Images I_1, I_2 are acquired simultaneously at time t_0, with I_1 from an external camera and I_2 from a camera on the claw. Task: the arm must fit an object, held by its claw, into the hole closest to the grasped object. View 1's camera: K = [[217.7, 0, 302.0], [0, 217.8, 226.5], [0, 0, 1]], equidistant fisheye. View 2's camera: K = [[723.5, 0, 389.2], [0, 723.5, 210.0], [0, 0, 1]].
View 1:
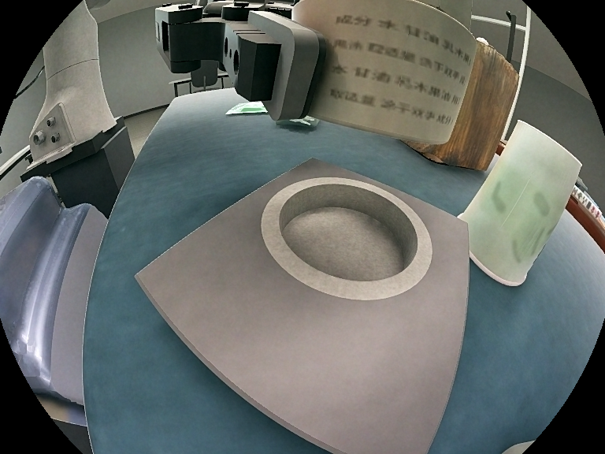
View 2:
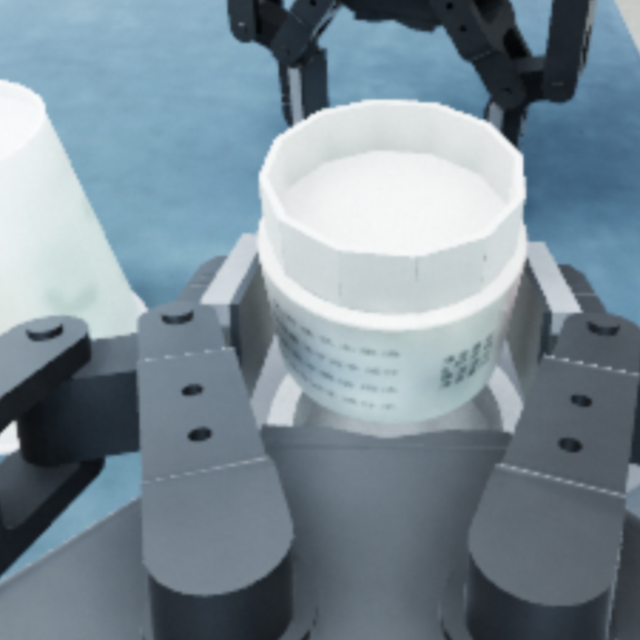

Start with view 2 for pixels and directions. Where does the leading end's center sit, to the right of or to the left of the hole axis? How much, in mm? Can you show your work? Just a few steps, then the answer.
Leading end at (390, 331), hole at (397, 420)
Gap along the axis ≈ 38.1 mm
Pushed straight in, it lands at (388, 434)
Its miss has a component of 9.1 px to the left
Scale that way ≈ 3.95 px/mm
Offset = 9.1 / 3.95 = 2.3 mm
Answer: left, 2.3 mm
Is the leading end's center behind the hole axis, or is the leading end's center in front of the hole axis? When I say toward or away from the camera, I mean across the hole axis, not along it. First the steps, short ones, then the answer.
View 2: leading end at (390, 331), hole at (397, 420)
View 1: leading end at (371, 115), hole at (351, 221)
Let g be the gap along the axis, d the offset away from view 2's camera, and s the offset to the right in view 2
s ≈ -2.3 mm
In view 2 it looks 18.5 mm out along the axis: 0.58 g + 0.82 d + 0.01 s = 18.5
In view 1 it looks 33.0 mm out along the axis: 0.79 g - 0.43 d - 0.44 s = 33.0
Solving: g = 38.1 mm, d = -4.4 mm
Answer: in front
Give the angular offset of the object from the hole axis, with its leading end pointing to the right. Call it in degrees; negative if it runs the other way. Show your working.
Leading end at (390, 331)
30 mm back along its center line: (392, 226)
If it were straight, that would be at (393, 225)
The difference has a component of 0.6 px to the left
At about 5.2 px/mm, that's 0.6 / 5.2 = 0.1 mm
Its top leans asin(0.1 / 30) = 0° that way
Answer: 0
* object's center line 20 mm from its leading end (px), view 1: (381, 53)
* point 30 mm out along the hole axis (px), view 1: (370, 144)
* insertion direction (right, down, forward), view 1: [-0.07, 0.74, 0.67]
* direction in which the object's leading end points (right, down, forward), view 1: [-0.07, 0.75, 0.66]
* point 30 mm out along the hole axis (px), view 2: (400, 341)
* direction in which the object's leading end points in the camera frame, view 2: [-0.01, 0.78, 0.63]
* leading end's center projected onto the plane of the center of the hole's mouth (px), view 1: (349, 213)
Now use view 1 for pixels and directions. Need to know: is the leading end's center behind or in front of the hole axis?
behind
